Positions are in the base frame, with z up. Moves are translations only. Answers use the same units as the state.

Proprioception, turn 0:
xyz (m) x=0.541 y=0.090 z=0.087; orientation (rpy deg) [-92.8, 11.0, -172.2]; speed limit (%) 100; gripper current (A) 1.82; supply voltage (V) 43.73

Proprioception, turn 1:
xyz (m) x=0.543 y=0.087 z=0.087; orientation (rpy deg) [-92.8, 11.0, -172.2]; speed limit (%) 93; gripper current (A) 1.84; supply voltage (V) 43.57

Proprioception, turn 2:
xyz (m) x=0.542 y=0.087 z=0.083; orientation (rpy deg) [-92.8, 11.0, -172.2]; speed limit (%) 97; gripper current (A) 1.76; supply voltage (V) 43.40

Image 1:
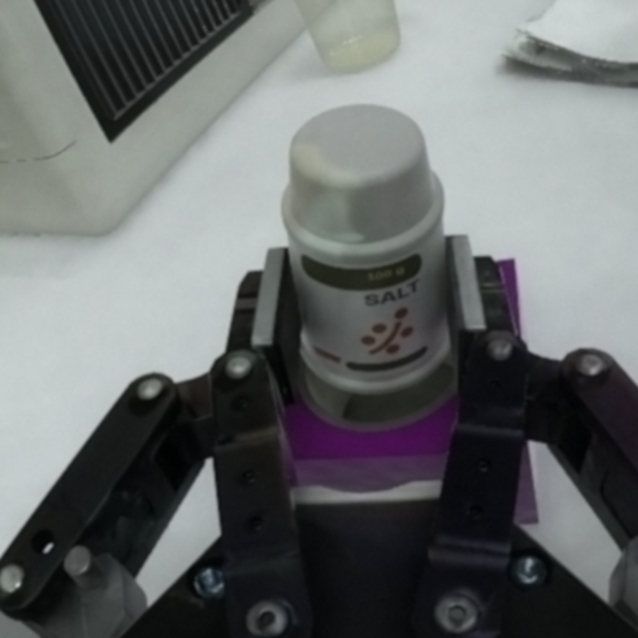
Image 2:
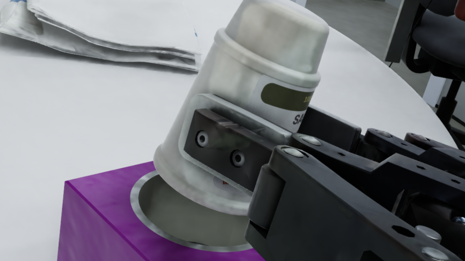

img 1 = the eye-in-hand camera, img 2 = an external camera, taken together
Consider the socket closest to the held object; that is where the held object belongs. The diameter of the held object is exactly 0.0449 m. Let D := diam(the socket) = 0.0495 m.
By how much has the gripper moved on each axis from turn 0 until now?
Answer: x=0.001 y=-0.003 z=-0.004
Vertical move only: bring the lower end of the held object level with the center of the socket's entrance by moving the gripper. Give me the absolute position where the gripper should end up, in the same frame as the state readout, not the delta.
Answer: x=0.542 y=0.087 z=0.073
